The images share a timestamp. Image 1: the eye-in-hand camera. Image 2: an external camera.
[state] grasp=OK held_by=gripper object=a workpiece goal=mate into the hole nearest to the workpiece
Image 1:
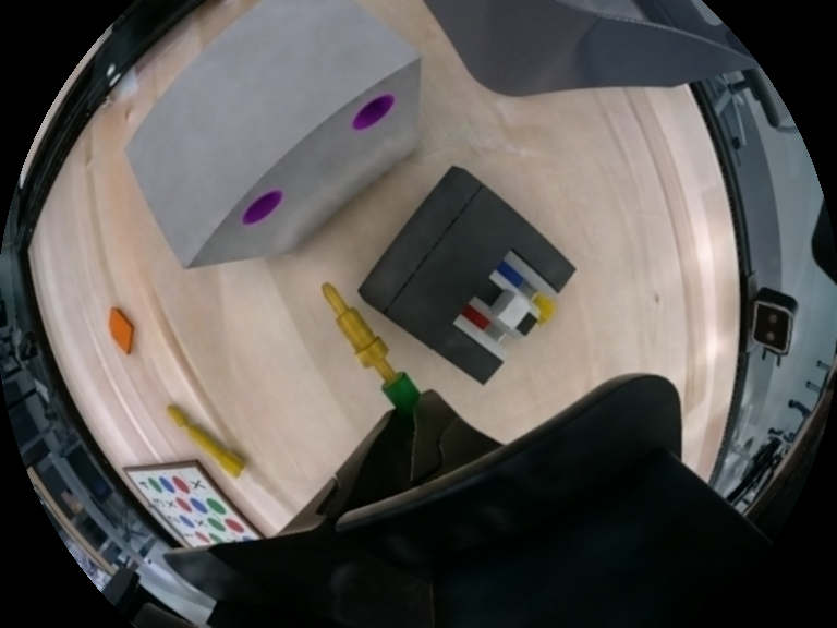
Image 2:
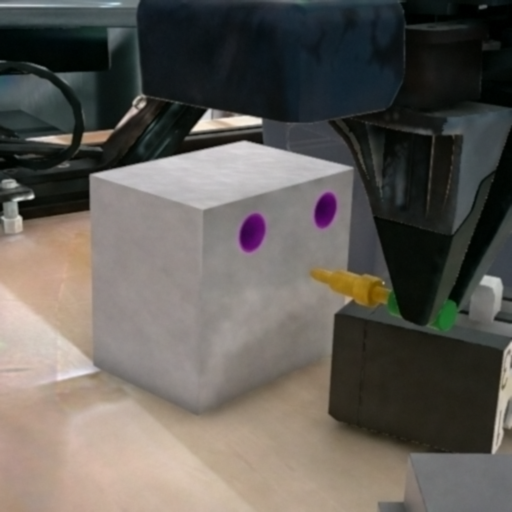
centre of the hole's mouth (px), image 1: x=262, y=207
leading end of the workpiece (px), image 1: x=324, y=283
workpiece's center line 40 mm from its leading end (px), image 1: x=399, y=389
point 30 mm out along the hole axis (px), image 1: x=324, y=287
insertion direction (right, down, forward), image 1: [-0.62, -0.76, -0.20]
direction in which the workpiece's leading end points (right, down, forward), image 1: [-0.55, -0.82, -0.16]
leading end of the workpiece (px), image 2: x=311, y=272
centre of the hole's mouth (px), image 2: x=252, y=233
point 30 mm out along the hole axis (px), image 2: x=319, y=254
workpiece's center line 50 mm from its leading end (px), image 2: x=432, y=310
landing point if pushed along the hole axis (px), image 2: x=248, y=251
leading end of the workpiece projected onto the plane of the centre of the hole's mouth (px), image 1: x=269, y=213
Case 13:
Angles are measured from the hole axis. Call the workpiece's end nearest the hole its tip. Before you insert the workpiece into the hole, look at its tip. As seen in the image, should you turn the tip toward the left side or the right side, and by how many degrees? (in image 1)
The left side, 5 degrees
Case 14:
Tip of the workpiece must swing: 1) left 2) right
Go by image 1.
1
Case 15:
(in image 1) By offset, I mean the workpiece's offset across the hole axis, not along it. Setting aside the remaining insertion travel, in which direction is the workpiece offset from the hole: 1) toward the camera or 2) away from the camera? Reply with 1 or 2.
2
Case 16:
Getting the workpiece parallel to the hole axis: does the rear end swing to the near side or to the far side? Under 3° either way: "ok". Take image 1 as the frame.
ok
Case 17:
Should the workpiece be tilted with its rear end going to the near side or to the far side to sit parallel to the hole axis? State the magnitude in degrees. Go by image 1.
far side, 1°
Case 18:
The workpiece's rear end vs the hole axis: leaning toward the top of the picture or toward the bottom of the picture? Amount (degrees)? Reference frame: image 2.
up, 1°
